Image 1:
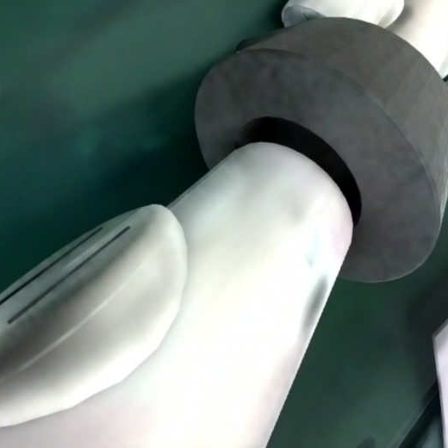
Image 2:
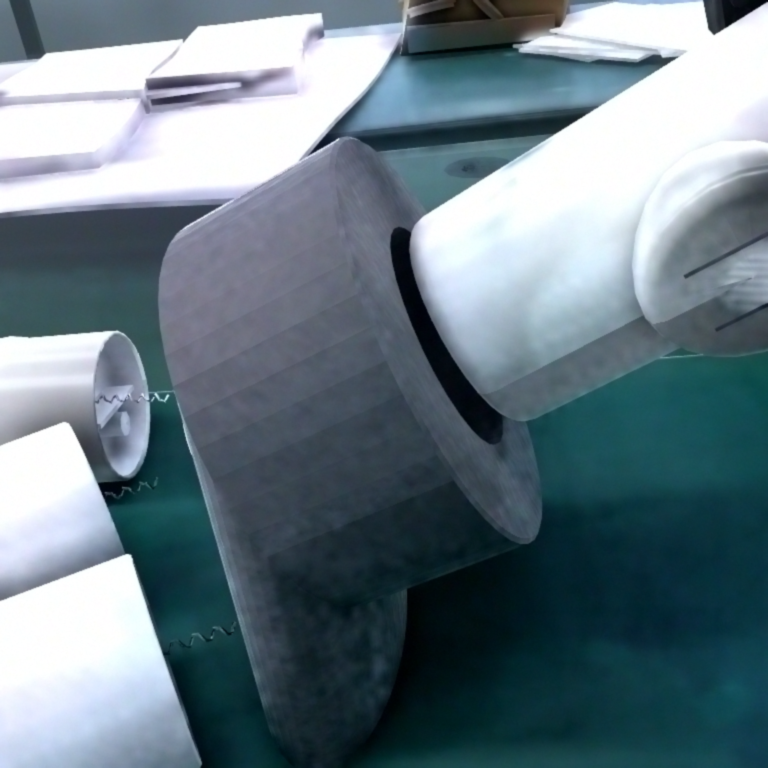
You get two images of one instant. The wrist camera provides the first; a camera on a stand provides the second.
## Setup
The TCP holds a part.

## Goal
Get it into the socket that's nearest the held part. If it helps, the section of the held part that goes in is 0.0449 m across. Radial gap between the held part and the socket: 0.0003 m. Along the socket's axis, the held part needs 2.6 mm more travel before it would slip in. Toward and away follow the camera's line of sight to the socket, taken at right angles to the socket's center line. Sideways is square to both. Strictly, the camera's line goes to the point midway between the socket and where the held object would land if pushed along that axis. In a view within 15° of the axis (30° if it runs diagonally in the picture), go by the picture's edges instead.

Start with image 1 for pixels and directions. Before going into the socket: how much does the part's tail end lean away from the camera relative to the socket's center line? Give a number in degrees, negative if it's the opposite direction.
-5
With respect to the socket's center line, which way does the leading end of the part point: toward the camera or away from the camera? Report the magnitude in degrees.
5° away
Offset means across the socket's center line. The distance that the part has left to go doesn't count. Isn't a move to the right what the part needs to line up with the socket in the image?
No
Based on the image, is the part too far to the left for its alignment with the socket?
No
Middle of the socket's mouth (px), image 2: x=449, y=334
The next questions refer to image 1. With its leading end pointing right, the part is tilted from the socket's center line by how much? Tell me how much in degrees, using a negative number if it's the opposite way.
-2
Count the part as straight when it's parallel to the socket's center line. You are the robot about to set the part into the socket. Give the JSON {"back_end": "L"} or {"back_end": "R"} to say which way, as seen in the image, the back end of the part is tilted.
{"back_end": "R"}
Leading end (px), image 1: x=286, y=200
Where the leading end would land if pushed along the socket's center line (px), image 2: x=455, y=330
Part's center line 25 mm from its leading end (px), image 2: x=580, y=261
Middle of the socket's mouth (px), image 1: x=290, y=181
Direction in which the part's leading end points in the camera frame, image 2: [-0.81, 0.44, 0.38]
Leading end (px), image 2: x=466, y=324
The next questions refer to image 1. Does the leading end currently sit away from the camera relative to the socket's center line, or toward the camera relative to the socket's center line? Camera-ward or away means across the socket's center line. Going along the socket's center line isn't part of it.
Away
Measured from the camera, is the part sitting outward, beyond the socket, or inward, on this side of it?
Outward
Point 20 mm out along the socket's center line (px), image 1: x=249, y=229
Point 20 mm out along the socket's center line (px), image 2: x=545, y=289
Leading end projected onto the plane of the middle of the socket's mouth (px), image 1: x=291, y=194
